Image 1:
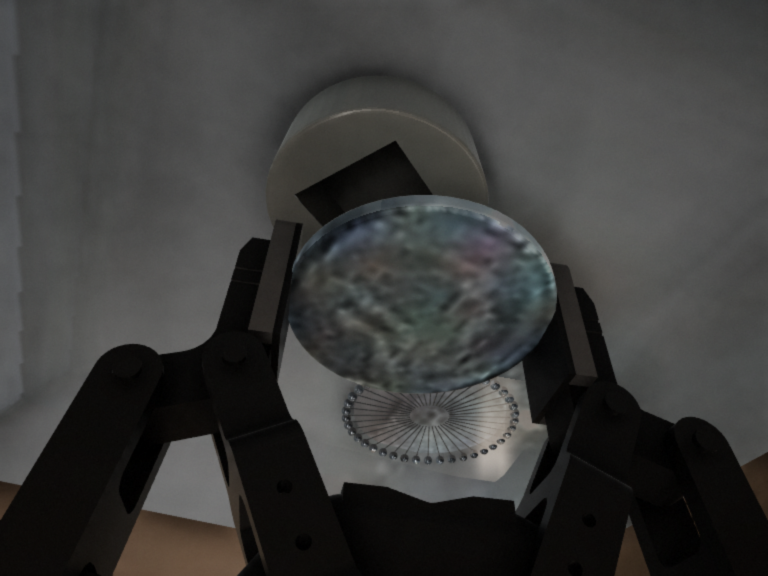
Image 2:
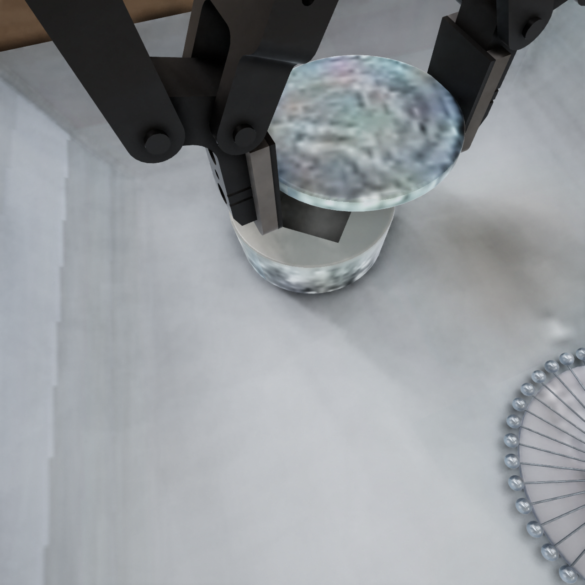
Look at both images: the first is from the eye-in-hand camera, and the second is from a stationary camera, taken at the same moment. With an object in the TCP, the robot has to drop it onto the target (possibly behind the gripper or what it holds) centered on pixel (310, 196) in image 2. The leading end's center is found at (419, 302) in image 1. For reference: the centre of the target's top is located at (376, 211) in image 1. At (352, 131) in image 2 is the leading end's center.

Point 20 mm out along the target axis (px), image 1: (372, 261)
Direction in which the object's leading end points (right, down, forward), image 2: [0.06, 0.50, 0.87]
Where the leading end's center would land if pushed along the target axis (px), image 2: (347, 191)
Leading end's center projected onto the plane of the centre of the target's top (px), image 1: (418, 231)
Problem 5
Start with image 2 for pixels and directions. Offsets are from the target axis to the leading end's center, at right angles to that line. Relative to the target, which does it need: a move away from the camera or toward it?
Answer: toward
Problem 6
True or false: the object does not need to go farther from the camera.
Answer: True
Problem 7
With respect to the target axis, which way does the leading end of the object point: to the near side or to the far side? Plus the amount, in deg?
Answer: 1 degree to the near side
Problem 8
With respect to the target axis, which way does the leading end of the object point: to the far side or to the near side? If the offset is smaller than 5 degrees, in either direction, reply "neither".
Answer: neither
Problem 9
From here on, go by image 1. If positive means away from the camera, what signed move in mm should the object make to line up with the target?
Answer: -6.5 mm
